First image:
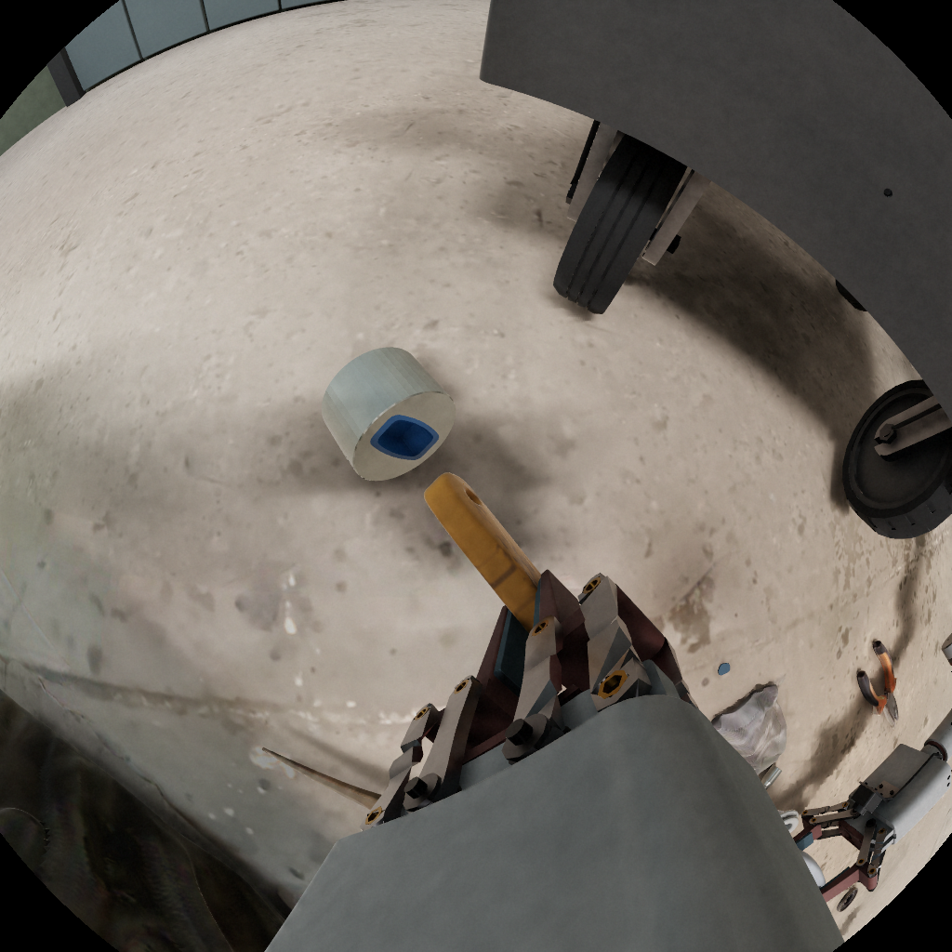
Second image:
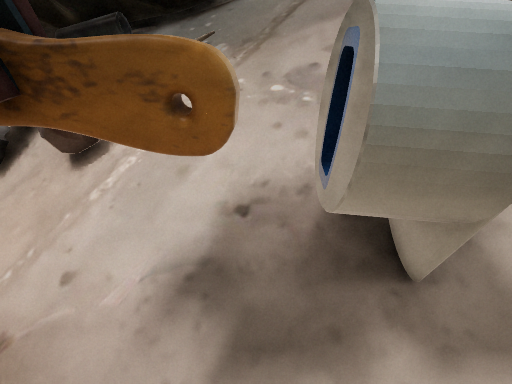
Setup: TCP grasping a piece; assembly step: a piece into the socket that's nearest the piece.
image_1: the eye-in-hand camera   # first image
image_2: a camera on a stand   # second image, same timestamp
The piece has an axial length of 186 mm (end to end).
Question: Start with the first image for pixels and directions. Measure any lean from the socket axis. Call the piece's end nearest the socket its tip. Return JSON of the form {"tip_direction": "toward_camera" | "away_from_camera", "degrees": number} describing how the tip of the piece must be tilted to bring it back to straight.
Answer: {"tip_direction": "toward_camera", "degrees": 3}
